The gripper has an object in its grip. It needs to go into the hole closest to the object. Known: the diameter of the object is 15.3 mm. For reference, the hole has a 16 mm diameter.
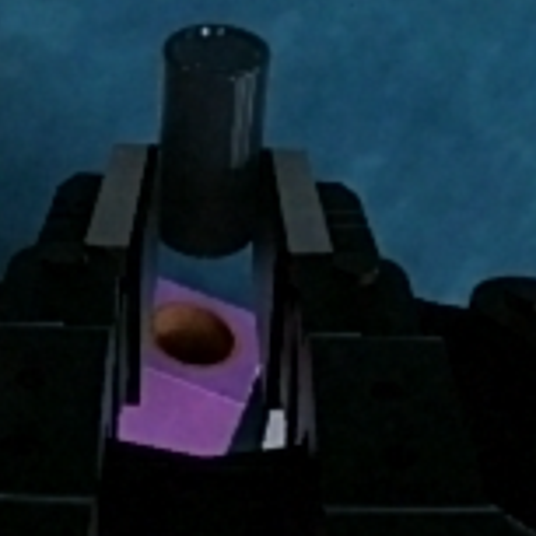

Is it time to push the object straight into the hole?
No. Swing the object's tail end 11 degrees right and 3 degrees away from the camera, pivoting on its leading end. Shift the object 3.8 mm right and 16.4 mm away from the camera. Then push it straight in.
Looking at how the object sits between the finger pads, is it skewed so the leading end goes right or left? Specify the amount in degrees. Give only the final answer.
left, 1 degree
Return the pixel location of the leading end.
(204, 227)
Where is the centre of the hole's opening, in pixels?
(192, 334)
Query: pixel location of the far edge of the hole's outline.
(201, 308)
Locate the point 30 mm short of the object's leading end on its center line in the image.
(216, 56)
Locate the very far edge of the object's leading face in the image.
(214, 198)
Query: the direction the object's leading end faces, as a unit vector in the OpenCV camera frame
[-0.05, 0.89, 0.45]
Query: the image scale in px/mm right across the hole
5.4
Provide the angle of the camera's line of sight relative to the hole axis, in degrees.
49 degrees
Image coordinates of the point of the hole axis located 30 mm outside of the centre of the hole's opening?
(235, 208)
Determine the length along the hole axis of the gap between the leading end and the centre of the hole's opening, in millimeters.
36.1 mm
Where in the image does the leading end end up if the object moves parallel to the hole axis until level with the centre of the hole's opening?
(152, 387)
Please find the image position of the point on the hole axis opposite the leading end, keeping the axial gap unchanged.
(245, 180)
